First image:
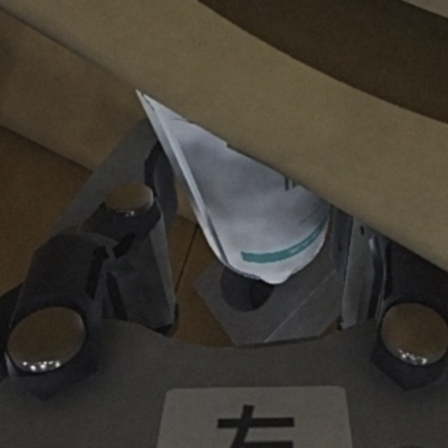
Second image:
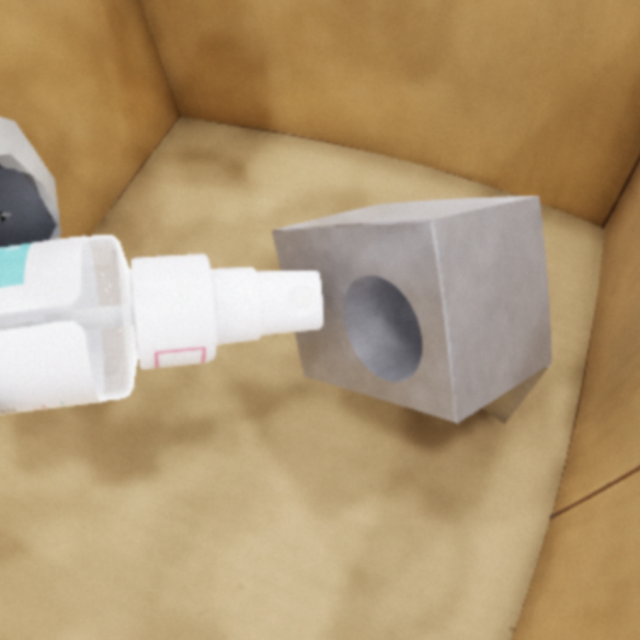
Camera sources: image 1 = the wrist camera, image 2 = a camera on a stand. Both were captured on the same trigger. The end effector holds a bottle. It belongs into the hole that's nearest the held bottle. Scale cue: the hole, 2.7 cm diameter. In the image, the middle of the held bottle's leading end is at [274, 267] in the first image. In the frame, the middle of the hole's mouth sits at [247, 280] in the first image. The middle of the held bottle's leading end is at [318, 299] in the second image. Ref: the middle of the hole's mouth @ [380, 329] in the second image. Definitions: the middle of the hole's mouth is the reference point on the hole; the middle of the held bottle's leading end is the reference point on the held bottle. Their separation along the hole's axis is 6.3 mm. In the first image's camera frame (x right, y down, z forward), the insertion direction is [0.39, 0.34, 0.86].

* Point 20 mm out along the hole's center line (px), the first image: [223, 270]
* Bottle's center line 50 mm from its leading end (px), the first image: [267, 220]
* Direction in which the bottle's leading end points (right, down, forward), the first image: [0.01, 0.43, 0.90]
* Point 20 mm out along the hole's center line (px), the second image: [315, 356]
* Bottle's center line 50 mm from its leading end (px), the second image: [113, 316]
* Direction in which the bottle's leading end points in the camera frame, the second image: [0.98, -0.11, 0.17]
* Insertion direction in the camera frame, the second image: [0.83, -0.40, 0.39]
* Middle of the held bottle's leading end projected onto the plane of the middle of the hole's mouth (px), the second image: [337, 293]
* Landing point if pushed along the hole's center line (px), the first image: [280, 270]

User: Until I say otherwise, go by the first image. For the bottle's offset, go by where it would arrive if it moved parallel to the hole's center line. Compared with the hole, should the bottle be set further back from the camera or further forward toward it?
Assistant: Further back

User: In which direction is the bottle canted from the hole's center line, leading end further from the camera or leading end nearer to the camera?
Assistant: Further

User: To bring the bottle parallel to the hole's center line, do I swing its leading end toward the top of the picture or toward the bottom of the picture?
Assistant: Up

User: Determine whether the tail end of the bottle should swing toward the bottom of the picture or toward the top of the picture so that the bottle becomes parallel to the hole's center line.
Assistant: Down

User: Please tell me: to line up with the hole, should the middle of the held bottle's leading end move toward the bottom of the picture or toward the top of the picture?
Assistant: Down
